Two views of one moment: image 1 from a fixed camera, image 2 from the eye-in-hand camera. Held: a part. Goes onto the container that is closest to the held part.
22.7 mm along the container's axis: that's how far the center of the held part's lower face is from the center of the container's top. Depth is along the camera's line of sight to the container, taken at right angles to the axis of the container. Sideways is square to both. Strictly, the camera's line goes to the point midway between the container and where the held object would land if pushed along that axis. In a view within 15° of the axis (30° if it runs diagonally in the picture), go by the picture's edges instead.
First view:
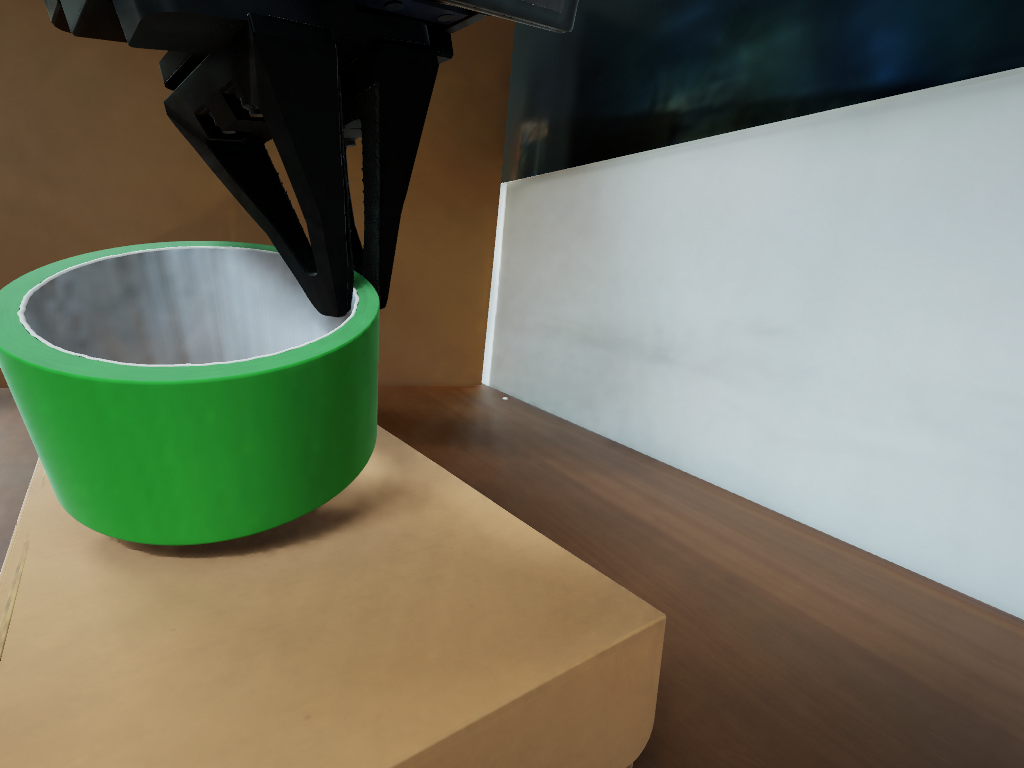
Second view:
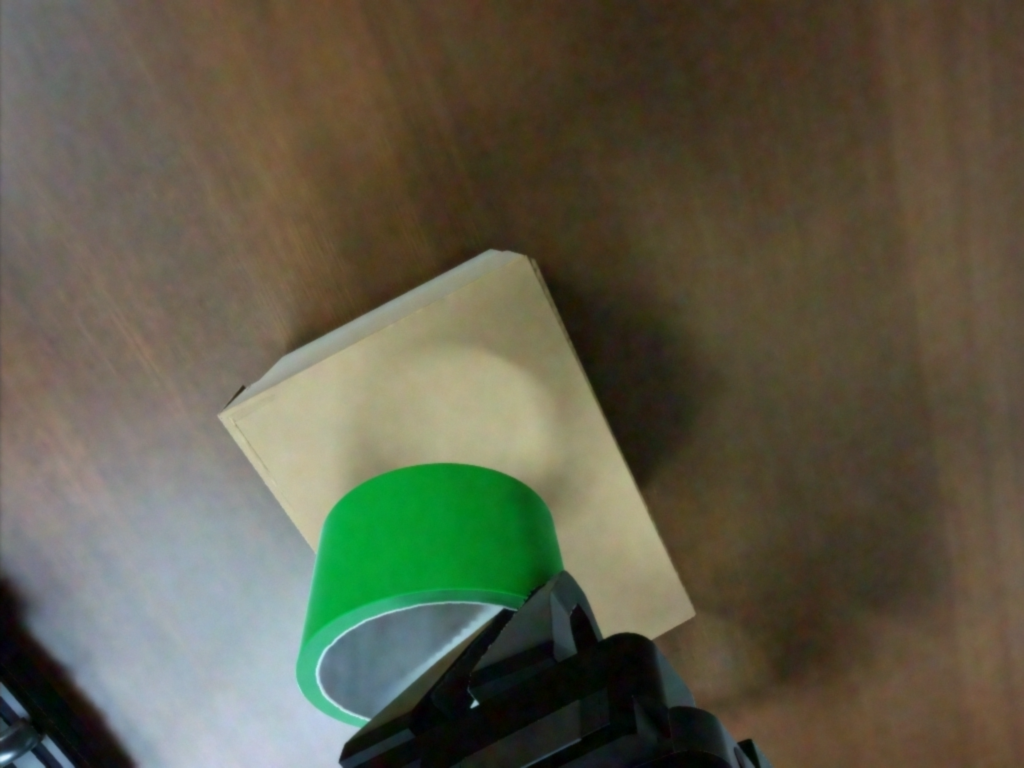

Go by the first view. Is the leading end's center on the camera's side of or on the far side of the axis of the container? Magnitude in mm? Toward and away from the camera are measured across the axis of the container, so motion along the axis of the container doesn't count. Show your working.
The first view: leading end at [232, 434], container at [293, 511]
The second view: leading end at [439, 545], container at [486, 530]
Let g be the gap along the axis, d the offset away from the first view's camera, and s the offset to the right in the first view
s ≈ -18.2 mm
In the first view it looks 25.6 mm out along the axis: 0.9 g + 0.43 d + 0.02 s = 25.6
In the second view it looks 1.4 mm out along the axis: 0.51 g - 0.86 d - 0.05 s = 1.4
Solving: g = 22.7 mm, d = 12.9 mm
=> 12.9 mm to the far side
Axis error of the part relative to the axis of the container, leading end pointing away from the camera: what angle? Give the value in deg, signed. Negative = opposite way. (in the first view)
20
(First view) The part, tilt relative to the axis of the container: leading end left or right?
Right
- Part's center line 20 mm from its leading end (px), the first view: [224, 382]
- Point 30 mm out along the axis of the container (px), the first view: [296, 423]
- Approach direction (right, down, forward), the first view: [-0.11, 0.98, 0.18]
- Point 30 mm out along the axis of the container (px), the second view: [495, 570]
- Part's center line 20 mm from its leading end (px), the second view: [441, 591]
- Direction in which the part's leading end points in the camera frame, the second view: [-0.12, -0.60, 0.79]
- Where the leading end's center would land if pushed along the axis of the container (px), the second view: [438, 516]
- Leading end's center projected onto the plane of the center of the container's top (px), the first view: [231, 499]
